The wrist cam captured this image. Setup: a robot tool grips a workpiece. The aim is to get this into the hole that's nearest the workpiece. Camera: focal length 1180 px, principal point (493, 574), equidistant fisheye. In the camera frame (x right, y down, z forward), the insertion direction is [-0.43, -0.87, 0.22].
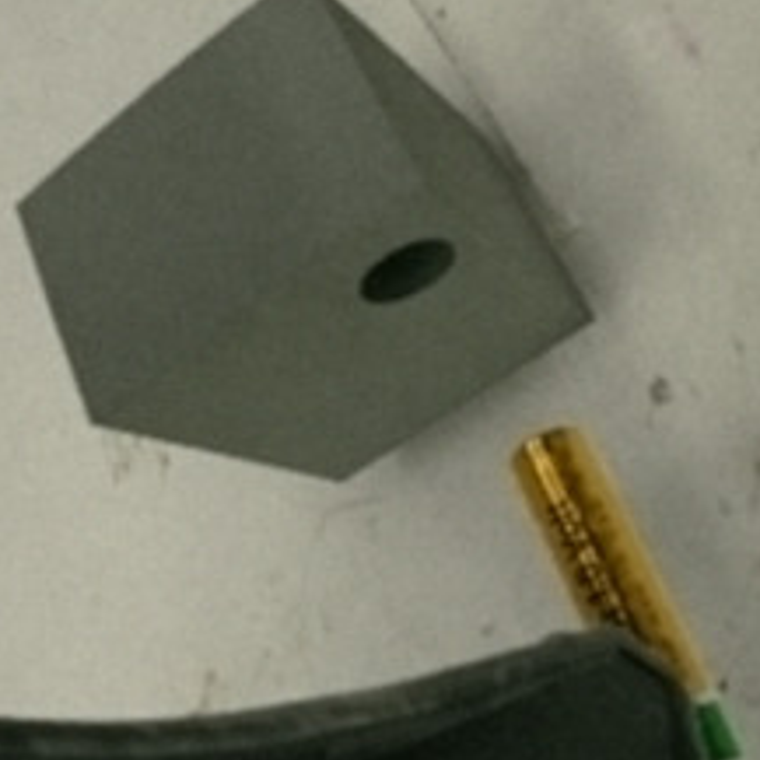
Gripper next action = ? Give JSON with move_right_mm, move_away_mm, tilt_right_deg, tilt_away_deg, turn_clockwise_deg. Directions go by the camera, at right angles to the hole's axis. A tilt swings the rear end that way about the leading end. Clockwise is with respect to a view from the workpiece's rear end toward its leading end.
{"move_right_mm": -4.8, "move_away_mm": -3.3, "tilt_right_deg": 2, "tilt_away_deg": 10, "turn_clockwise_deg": 0}
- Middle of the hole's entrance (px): (407, 272)
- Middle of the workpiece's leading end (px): (545, 450)
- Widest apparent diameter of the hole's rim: 105 px
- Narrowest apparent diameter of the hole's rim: 49 px
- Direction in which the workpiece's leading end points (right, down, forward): [-0.37, -0.85, 0.38]
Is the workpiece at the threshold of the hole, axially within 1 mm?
No
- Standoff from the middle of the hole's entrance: 27.6 mm
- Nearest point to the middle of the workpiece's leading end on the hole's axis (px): (505, 461)
